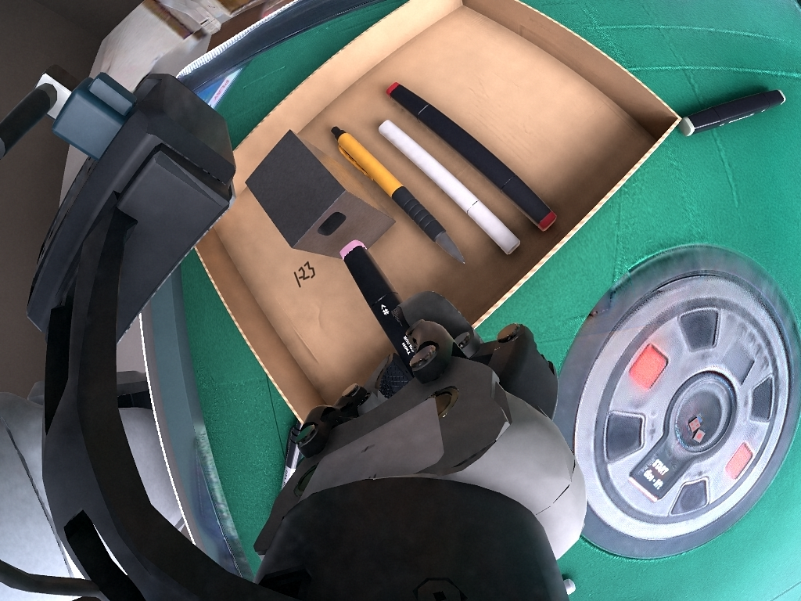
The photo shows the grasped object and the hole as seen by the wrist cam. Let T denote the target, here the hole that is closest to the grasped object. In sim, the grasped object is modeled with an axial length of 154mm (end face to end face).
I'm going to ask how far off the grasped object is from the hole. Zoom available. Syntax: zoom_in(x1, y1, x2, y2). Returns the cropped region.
zoom_in(300, 160, 430, 290)
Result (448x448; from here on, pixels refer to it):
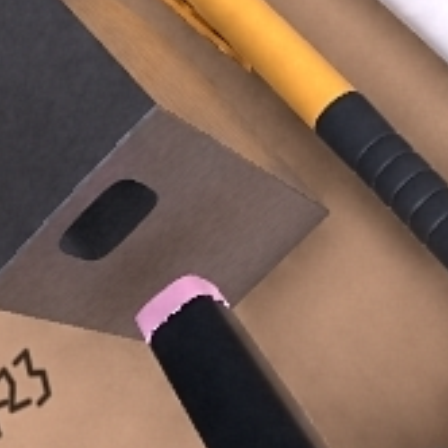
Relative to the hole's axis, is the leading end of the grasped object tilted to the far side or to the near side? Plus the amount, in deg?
Far side, 4 degrees
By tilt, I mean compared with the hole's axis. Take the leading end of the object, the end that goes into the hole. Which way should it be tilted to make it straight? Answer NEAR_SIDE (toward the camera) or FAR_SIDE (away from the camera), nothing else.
NEAR_SIDE
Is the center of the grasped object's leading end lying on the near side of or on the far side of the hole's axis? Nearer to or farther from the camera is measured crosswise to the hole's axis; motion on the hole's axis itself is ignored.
Far side
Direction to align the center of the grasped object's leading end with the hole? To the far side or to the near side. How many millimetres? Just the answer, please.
Near side, 13.6 mm
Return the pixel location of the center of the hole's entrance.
(109, 221)
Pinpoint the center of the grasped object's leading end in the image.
(174, 300)
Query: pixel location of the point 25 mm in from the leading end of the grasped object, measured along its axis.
(251, 423)
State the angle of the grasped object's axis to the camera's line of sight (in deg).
63 degrees
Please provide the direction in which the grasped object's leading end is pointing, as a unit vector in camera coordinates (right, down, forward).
[-0.52, -0.81, 0.27]
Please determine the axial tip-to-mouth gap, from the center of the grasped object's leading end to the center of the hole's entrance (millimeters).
11.4 mm
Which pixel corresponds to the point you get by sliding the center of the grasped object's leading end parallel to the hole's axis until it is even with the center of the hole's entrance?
(133, 251)
